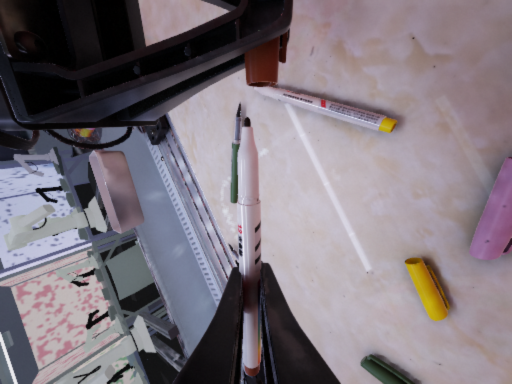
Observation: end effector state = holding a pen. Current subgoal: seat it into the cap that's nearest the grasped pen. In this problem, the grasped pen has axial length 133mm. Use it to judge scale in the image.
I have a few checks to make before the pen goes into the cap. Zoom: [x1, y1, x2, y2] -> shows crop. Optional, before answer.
[190, 70, 330, 210]
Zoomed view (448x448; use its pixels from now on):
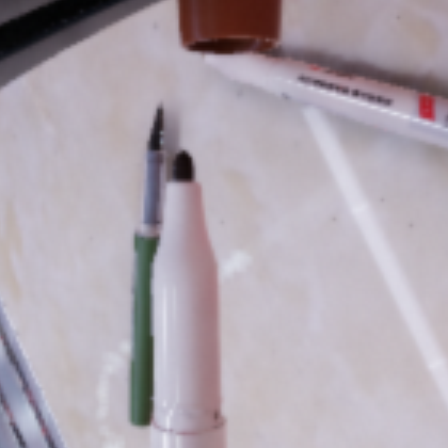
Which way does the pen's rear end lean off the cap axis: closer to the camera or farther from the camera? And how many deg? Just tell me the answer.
1.7 degrees closer
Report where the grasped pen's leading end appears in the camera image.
(183, 150)
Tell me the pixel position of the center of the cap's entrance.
(230, 46)
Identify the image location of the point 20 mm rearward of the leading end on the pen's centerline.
(186, 322)
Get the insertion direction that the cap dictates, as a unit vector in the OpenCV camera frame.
[-0.02, -0.94, -0.33]
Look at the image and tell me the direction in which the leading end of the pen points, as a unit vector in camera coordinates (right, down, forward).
[-0.01, -0.95, -0.30]
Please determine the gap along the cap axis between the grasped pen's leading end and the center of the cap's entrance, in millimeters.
10.3
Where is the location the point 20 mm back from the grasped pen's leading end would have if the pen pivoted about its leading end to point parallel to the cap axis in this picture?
(189, 321)
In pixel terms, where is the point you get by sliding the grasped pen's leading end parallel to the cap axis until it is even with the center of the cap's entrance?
(179, 49)
